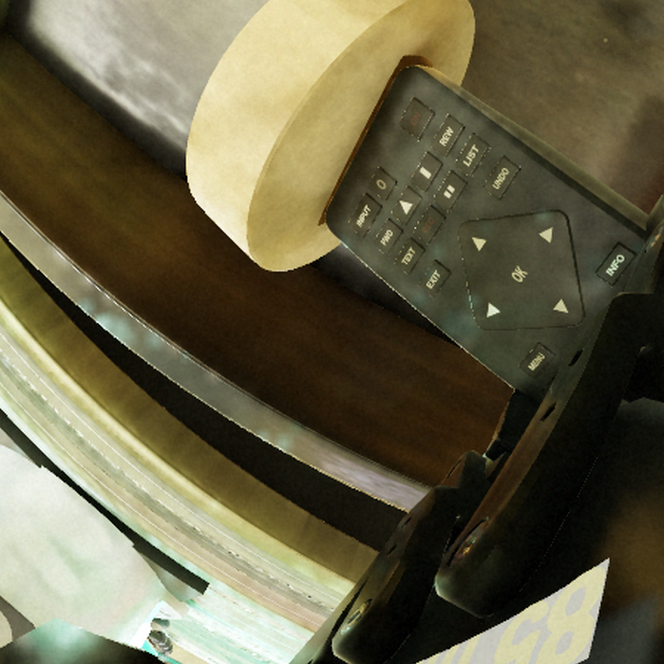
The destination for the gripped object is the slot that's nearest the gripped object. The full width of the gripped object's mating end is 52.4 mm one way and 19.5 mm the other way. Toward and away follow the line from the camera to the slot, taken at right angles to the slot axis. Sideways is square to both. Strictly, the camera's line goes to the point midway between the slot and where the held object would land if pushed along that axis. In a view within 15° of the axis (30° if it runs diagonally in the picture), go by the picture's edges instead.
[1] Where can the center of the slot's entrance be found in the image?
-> (375, 141)

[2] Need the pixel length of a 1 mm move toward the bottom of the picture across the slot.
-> 3.6

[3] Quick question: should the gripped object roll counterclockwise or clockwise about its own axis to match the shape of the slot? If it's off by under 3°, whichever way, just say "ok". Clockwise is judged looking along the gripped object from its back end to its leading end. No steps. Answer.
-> ok

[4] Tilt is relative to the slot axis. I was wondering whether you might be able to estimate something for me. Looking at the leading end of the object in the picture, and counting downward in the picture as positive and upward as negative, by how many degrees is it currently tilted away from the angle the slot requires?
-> -3°

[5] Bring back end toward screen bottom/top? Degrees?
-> Toward screen top, 3°

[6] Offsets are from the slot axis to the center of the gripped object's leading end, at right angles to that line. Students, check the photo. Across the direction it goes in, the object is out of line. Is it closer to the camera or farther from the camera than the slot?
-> Closer

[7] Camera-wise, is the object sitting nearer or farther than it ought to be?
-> nearer

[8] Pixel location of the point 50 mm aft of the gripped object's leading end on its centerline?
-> (524, 259)

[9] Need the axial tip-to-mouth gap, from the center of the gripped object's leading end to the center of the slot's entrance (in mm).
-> 1.2 mm

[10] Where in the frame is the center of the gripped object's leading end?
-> (377, 141)

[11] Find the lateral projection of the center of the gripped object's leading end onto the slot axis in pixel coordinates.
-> (379, 144)

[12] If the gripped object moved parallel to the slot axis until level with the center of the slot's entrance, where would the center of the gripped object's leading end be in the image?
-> (373, 138)

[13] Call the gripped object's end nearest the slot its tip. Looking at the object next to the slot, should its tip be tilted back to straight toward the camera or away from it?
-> Its tip should be tilted back toward the camera.

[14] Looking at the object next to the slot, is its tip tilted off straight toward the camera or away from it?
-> Its tip is tilted off away from the camera.

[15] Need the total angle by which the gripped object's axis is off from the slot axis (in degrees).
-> 5°
